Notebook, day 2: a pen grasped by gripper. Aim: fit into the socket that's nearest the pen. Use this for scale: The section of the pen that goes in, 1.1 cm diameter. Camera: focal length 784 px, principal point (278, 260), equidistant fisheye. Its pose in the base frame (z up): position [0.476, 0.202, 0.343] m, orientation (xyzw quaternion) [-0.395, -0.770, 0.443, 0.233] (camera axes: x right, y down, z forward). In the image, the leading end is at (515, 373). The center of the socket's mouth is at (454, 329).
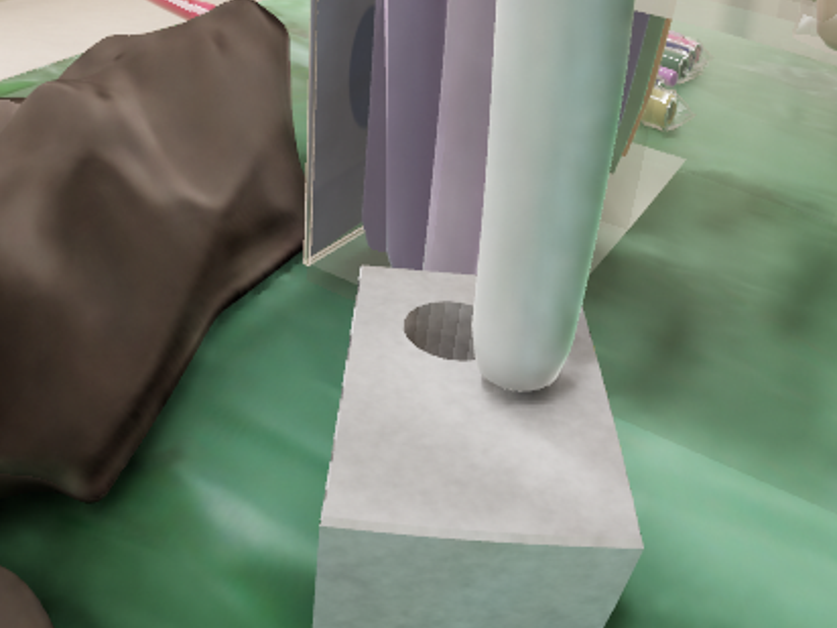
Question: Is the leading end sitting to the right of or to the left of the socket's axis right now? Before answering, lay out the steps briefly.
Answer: Leading end at (515, 373), socket at (454, 329)
Gap along the axis ≈ 1.4 mm
Pushed straight in, it lands at (513, 383)
Its miss has a component of 67.4 px to the right
Scale that way ≈ 8.75 px/mm
Offset = 67.4 / 8.75 = 7.7 mm
Answer: right
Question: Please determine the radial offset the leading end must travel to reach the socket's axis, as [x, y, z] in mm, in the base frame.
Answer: [-5.7, -9.7, 0.0]
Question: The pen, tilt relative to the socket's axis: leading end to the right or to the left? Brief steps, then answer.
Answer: Leading end at (515, 373)
30 mm back along its center line: (555, 106)
If it were straight, that would be at (565, 104)
The difference has a component of 10.4 px to the left
At about 11.06 px/mm, that's 10.4 / 11.06 = 0.9 mm
Its top leans asin(0.9 / 30) = 2° that way, so its leading end points to the right
Answer: right
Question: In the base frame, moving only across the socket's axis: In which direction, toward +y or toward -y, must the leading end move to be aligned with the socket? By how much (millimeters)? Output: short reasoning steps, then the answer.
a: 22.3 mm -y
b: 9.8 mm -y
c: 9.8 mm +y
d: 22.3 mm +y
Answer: Move to the right ≈ -7.7 mm, along [-0.29, 0.96, 0.00]
Move away from the viewer ≈ 8.2 mm, along [-0.96, -0.29, 0.00]
y: -7.7 × 0.96 + 8.2 × -0.29 = -9.8 mm
Answer: b
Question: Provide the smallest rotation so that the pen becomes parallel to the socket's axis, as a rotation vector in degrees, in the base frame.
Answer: [-1, -3, 0]
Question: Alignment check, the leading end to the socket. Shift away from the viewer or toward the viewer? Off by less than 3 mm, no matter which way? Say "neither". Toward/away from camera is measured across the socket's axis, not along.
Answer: away
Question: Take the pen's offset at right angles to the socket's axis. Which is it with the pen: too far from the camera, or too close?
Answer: Too close to the camera, 8.2 mm.
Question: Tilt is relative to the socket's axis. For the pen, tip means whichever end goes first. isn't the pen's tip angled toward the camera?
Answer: no
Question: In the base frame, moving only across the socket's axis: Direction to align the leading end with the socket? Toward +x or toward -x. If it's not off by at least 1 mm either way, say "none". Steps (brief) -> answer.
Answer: Move to the right ≈ -7.7 mm, along [-0.29, 0.96, 0.00]
Move away from the viewer ≈ 8.2 mm, along [-0.96, -0.29, 0.00]
x: -7.7 × -0.29 + 8.2 × -0.96 = -5.6 mm
Answer: -x
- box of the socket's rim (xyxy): [403, 301, 505, 361]
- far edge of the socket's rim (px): (461, 302)
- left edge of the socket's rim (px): (403, 320)
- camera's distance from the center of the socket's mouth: 9.3 cm
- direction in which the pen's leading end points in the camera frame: [0.03, 0.85, 0.52]
